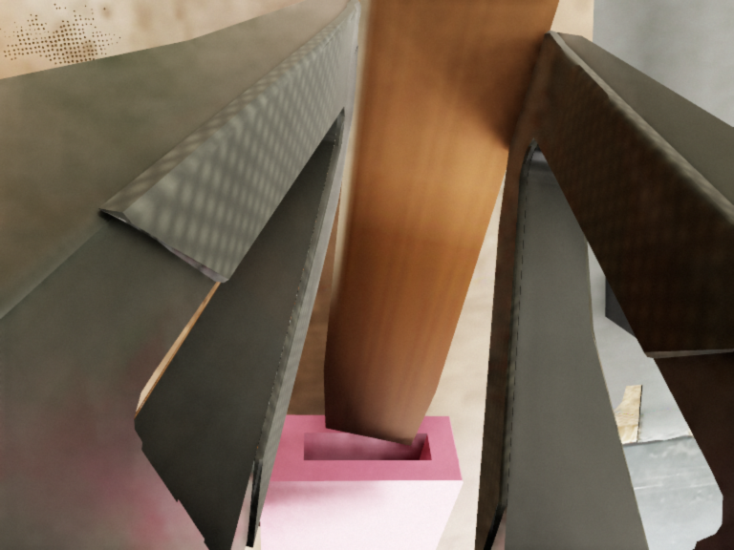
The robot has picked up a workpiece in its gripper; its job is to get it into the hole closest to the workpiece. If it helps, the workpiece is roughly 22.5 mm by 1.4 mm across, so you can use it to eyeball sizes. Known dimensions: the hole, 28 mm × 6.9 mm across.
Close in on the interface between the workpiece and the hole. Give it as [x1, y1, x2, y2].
[190, 60, 640, 510]
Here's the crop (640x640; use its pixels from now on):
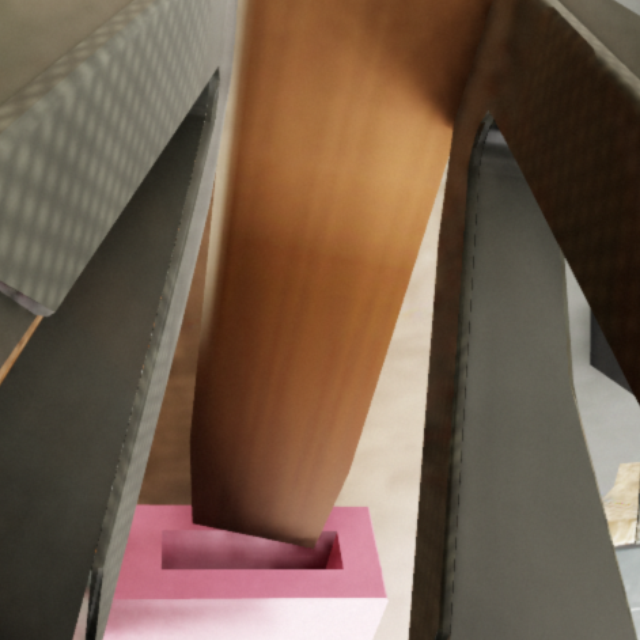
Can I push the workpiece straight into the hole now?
No. Twist the workpiece 13 degrees counterclockwise, as seen from its back end. Then slide it straight in.
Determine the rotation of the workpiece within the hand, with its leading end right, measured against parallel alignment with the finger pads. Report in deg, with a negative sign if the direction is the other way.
0
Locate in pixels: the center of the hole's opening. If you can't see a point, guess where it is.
(252, 549)
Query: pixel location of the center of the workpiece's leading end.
(253, 532)
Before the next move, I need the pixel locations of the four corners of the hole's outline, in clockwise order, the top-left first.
(162, 530), (337, 530), (343, 569), (161, 569)
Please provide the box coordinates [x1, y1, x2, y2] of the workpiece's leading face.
[191, 515, 315, 548]
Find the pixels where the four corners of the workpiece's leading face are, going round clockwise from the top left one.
(193, 515), (315, 541), (314, 548), (191, 523)
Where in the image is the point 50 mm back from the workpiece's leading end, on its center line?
(302, 292)
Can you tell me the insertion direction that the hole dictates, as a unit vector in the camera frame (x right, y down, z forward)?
[-0.11, 0.75, 0.65]
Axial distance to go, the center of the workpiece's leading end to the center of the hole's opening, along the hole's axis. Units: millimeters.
2.1 mm
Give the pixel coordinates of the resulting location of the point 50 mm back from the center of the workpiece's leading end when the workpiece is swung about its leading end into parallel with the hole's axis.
(300, 285)
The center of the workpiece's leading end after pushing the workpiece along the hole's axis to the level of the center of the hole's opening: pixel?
(252, 539)
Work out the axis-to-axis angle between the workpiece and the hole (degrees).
1 degree
